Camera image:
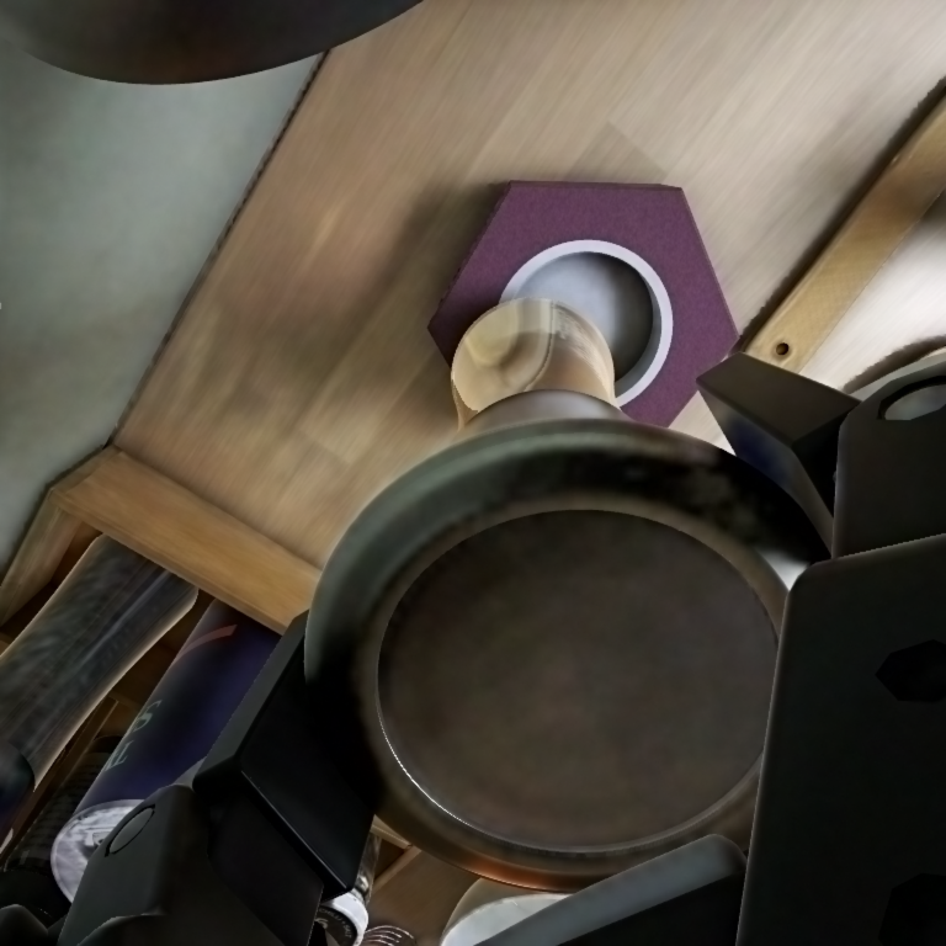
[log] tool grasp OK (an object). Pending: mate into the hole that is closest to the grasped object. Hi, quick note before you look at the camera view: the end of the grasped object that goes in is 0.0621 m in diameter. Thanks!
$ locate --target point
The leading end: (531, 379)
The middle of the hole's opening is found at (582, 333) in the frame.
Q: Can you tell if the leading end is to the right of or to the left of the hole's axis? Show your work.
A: Leading end at (531, 379), hole at (582, 333)
Gap along the axis ≈ 20.1 mm
Pushed straight in, it lands at (530, 365)
Its miss has a component of 57.9 px to the left
Scale that way ≈ 2.5 px/mm
Offset = 57.9 / 2.5 = 23.2 mm
Answer: Left
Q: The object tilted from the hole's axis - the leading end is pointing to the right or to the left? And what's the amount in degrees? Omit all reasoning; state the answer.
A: Left, 1 deg
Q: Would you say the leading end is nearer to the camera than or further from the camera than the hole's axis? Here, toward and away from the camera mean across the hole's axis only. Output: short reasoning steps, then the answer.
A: Leading end at (531, 379), hole at (582, 333)
Gap along the axis ≈ 20.1 mm
Pushed straight in, it lands at (530, 365)
Its miss has a component of 17.4 px further from the camera
Scale that way ≈ 2.4 px/mm
Offset = 17.4 / 2.4 = 7.2 mm
Answer: Further
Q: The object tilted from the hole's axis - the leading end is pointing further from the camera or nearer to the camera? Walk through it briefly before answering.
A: Leading end at (531, 379)
50 mm back along its center line: (536, 410)
If it were straight, that would be at (536, 427)
The difference has a component of 16.3 px nearer to the camera
At about 2.98 px/mm, that's 16.3 / 2.98 = 5.5 mm
Its back end leans asin(5.5 / 50) = 6° that way, so its leading end points further from the camera
Answer: Further
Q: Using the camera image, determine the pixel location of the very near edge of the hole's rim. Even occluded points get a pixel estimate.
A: (564, 254)
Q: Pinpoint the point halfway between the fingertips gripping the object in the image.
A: (535, 534)
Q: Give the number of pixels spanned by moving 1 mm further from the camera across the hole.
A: 2.4
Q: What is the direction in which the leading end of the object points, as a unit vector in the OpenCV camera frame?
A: [0.06, -0.33, 0.94]
